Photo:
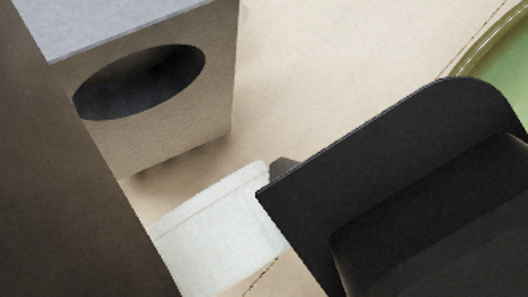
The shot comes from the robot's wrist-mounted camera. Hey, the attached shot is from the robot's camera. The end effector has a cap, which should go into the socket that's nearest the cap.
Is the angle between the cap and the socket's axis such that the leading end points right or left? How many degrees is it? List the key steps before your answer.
Leading end at [203, 195]
10 mm back along its center line: [225, 234]
If it were straight, that would be at [220, 236]
The difference has a component of 5.3 px right
At about 4.4 px/mm, that's 5.3 / 4.4 = 1.2 mm
Its rear end leans asin(1.2 / 10) = 7° that way, so its leading end points left
Final answer: 7° left
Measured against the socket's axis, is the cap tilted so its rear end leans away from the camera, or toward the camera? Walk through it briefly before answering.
If it were straight, the cap would be seen about 80° from end-on
It's seen about 87° from end-on
Its rear end leans 87 - 80 = 7° away from the camera, so its leading end points toward the camera
Final answer: away
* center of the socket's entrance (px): [140, 85]
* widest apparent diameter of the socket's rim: 144 px
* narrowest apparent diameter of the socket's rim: 58 px
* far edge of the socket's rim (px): [151, 108]
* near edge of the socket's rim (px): [126, 55]
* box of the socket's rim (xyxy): [70, 44, 205, 120]
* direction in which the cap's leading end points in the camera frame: [-0.52, -0.82, 0.23]
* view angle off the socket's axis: 66°
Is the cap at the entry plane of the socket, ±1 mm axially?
no
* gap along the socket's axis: 32.5 mm
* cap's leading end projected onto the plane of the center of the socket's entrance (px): [152, 79]
